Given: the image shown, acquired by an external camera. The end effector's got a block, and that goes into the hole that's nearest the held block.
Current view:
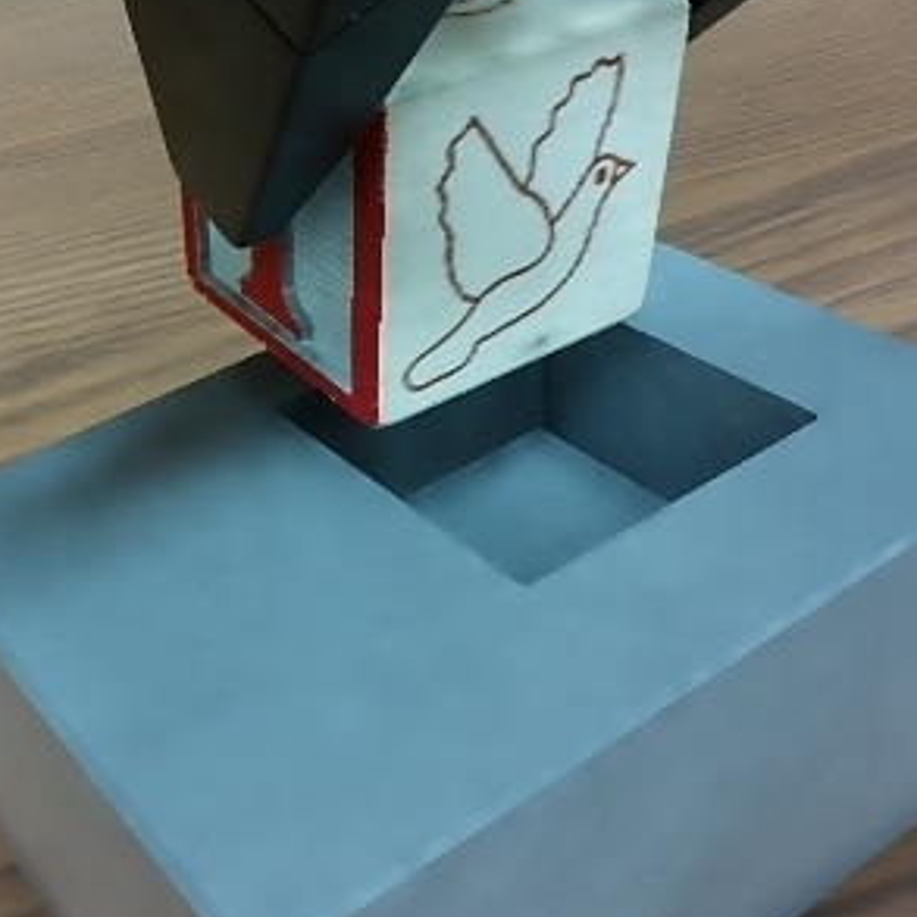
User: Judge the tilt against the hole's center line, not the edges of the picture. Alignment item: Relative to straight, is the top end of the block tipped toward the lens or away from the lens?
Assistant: The top end is tipped 3° toward the lens.

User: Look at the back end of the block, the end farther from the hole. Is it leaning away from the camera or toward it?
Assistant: Toward it

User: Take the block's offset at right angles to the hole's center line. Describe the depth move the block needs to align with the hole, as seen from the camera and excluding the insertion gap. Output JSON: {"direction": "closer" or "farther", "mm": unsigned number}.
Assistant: {"direction": "closer", "mm": 8}

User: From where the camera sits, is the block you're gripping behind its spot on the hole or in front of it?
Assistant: Behind

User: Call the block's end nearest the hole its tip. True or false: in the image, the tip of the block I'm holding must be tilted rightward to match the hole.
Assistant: True

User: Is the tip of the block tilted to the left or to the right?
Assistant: The tip is tilted to the left.

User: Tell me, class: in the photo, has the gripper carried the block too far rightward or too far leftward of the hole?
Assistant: It has carried it too far leftward.

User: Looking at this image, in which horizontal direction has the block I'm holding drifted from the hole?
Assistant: To the left.
